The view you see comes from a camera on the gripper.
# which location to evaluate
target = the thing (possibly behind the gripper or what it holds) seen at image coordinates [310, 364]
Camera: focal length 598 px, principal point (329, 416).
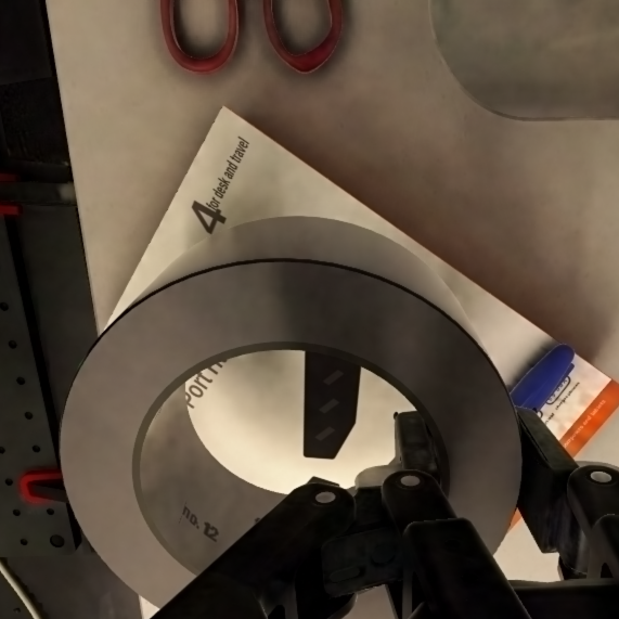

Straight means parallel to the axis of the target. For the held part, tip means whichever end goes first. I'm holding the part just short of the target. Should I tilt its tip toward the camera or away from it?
Away from the camera.

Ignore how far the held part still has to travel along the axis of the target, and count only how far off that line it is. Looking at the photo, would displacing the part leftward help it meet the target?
No

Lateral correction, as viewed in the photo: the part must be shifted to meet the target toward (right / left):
Right

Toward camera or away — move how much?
1.5 mm away from the camera.

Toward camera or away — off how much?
1.5 mm toward the camera.

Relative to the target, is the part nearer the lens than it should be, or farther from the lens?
Nearer
